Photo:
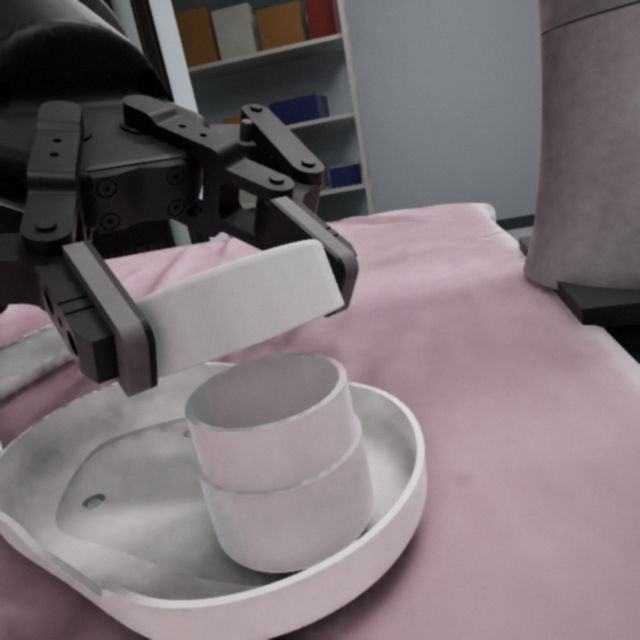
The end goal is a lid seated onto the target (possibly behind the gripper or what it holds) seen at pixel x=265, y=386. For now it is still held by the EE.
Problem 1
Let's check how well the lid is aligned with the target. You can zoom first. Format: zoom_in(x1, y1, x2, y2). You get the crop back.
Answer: zoom_in(50, 230, 370, 550)
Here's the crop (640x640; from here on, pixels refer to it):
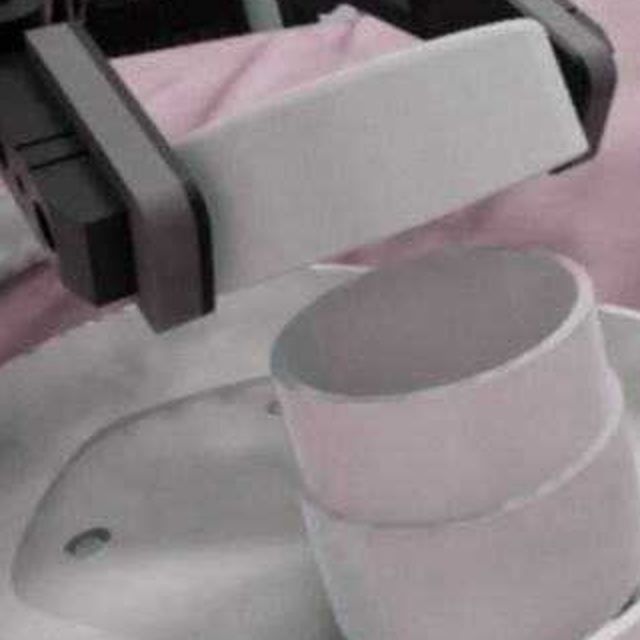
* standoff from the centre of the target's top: 13.5 mm
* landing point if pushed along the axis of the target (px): (420, 308)
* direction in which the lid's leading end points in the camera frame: [0.35, 0.93, 0.06]
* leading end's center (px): (399, 221)

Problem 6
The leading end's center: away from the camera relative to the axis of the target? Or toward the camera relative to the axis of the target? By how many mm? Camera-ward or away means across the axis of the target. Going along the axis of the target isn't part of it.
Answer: away, 2.2 mm

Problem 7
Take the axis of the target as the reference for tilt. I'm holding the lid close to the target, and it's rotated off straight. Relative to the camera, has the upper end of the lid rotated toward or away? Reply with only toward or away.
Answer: away
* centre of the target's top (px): (430, 313)
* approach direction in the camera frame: [0.18, 0.93, 0.33]

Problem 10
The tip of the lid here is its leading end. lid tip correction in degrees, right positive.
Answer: -7

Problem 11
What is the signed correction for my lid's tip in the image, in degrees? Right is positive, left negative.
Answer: -7°
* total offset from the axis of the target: 2.5 mm
